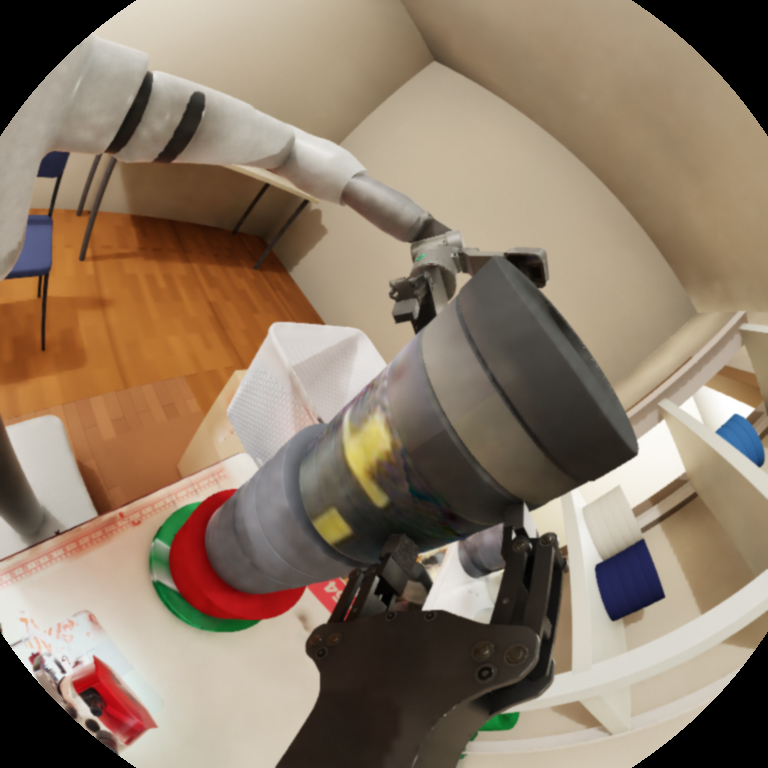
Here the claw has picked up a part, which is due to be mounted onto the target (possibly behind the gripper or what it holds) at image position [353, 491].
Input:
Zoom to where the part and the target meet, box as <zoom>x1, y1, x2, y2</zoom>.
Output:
<zoom>180, 260, 650, 730</zoom>
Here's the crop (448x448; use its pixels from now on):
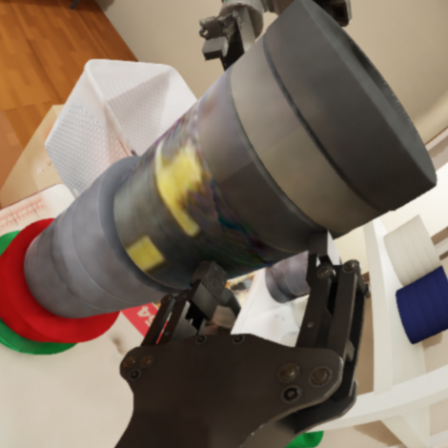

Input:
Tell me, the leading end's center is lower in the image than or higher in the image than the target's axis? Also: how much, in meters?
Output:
lower, 0.0056 m

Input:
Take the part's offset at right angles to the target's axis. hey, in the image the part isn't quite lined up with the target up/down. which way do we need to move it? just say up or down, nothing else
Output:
up

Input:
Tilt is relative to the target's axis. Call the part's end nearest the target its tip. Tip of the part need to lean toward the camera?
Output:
Yes

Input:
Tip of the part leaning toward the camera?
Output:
No

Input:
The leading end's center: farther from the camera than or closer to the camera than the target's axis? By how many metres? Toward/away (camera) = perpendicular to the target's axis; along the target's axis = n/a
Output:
closer, 0.0017 m
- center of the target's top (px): (165, 220)
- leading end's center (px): (179, 219)
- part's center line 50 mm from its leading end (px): (219, 195)
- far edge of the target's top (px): (202, 199)
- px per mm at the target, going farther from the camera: 0.8
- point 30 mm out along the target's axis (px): (189, 205)
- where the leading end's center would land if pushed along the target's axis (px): (167, 226)
